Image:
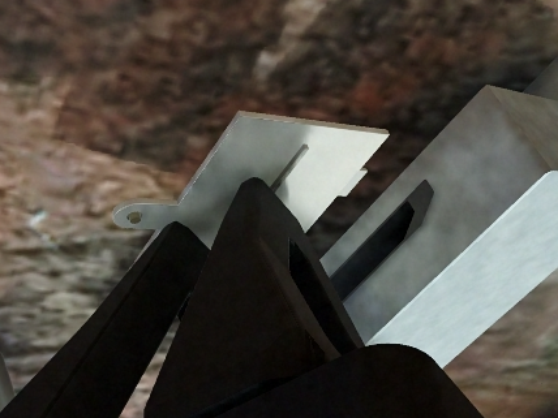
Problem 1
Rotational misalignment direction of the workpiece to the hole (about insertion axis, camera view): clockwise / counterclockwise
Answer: clockwise
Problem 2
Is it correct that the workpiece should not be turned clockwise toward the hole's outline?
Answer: Yes
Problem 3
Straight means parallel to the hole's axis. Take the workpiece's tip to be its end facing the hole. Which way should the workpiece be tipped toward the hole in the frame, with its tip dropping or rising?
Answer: rising
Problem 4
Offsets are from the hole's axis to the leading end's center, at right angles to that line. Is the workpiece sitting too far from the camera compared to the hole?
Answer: No
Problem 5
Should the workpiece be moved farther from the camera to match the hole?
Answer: Yes
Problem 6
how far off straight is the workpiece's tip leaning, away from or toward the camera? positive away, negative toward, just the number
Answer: -12°
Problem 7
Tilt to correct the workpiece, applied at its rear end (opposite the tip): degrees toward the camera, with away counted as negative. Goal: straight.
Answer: 12°
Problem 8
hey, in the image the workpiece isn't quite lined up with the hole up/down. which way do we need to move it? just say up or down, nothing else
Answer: down
